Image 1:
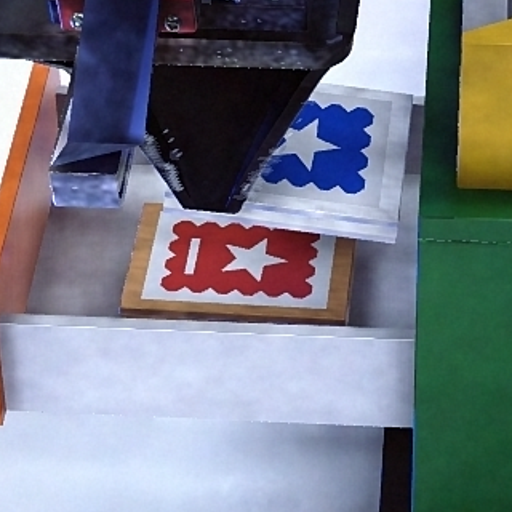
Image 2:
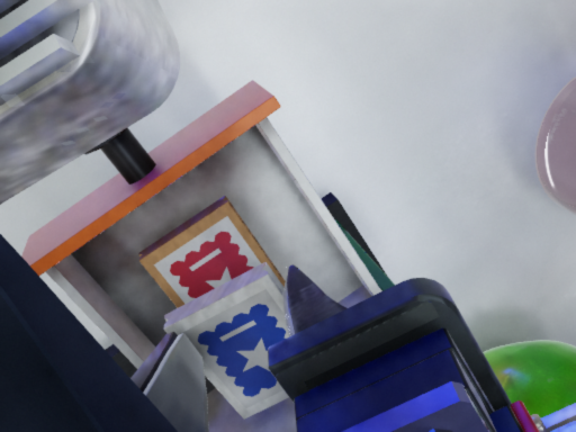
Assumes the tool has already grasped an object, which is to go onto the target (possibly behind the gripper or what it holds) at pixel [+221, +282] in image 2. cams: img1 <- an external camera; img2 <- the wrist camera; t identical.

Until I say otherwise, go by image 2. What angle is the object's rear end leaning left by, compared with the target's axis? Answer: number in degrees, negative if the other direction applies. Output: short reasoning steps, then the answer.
Leading end at [253, 337]
10 mm back along its center line: [256, 362]
If it were straight, that would be at [260, 356]
The difference has a component of 5.6 px left
At about 3.79 px/mm, that's 5.6 / 3.79 = 1.5 mm
Its rear end leans asin(1.5 / 10) = 9° that way, so its leading end points right
Answer: 9

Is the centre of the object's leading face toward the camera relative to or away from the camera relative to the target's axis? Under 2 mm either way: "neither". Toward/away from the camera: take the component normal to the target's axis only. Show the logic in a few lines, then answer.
Image 2: leading end at [253, 337], target at [221, 282]
Image 1: leading end at [289, 163], target at [241, 259]
Let g be the gap along the axis, d the offset away from image 2's camera, and s the offset to the right in image 2
s ≈ 3.6 mm
In image 2 it looks 17.5 mm out along the axis: 0.45 g + 0.89 d - 0.02 s = 17.5
In image 1 it looks 17.0 mm out along the axis: 0.77 g - 0.26 d + 0.58 s = 17.0
Solving: g = 22.2 mm, d = 8.5 mm
Answer: away

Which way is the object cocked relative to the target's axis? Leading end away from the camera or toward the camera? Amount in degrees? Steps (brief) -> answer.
If it were straight, the object would be seen about 32° from end-on
It's seen about 41° from end-on
Its rear end leans 41 - 32 = 9° away from the camera, so its leading end points toward the camera
Answer: 9 degrees toward

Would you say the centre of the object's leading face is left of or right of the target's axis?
right

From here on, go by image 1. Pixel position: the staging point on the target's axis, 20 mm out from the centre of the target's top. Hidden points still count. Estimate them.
[238, 174]

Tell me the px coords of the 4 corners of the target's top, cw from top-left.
[144, 201], [360, 213], [344, 321], [117, 307]

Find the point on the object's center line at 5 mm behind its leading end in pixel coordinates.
[291, 145]

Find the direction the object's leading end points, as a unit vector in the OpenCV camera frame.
[-0.05, 0.65, 0.76]

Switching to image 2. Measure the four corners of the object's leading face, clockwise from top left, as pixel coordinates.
[163, 314], [265, 260], [335, 358], [242, 404]

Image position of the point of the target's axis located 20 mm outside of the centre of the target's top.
[231, 313]

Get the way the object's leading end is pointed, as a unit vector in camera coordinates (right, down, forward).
[-0.13, -0.50, 0.85]

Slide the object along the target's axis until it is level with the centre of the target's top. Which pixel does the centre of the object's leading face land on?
[240, 301]

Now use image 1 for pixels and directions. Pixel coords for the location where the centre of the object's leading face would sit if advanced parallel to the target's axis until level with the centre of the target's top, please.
[290, 258]
